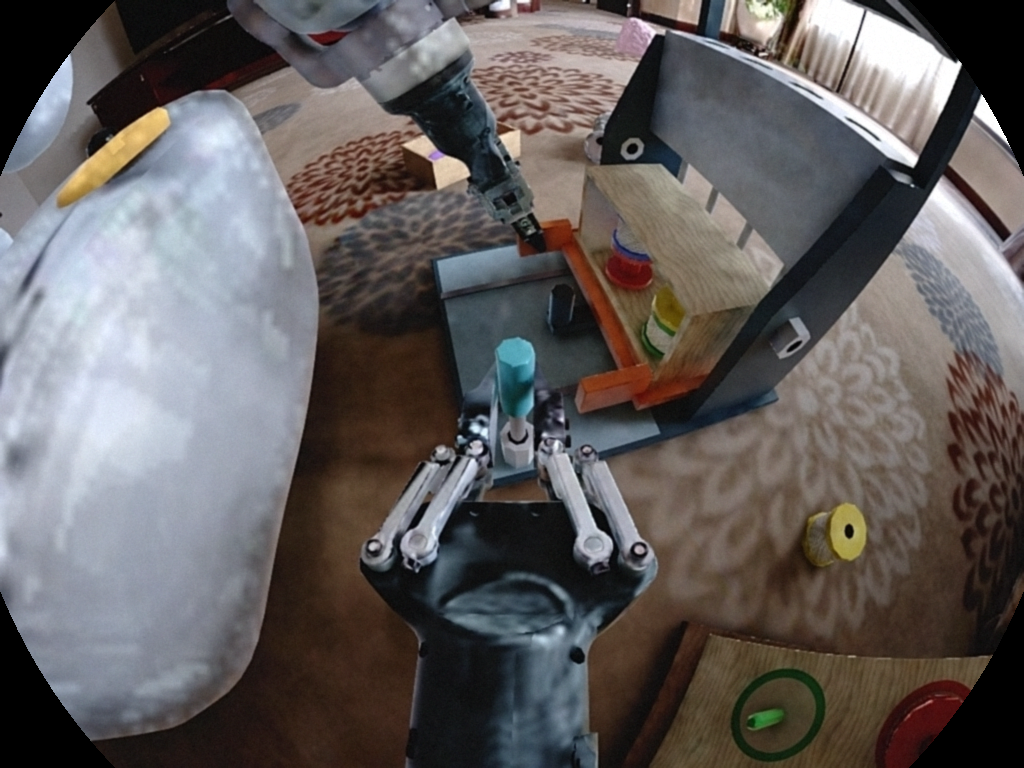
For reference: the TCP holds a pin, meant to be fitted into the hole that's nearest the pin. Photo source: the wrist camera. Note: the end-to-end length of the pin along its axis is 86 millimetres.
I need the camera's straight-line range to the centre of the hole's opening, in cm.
24.9 cm

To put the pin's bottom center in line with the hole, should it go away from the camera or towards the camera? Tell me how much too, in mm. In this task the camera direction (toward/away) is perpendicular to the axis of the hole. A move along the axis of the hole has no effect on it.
2.6 mm away

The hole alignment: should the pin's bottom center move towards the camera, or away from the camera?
away

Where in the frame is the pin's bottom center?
[518, 437]

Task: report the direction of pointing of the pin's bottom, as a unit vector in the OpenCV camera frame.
[0.03, 0.58, 0.81]

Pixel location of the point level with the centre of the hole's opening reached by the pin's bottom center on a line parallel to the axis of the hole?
[518, 438]

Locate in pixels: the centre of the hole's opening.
[518, 435]

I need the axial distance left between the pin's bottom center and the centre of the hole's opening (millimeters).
1.7

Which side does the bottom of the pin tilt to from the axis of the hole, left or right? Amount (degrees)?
0 deg

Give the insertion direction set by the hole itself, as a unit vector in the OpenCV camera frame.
[0.03, 0.49, 0.87]

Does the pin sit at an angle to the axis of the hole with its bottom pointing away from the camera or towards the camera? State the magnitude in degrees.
6 deg towards

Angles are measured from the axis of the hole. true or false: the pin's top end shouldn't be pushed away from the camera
true
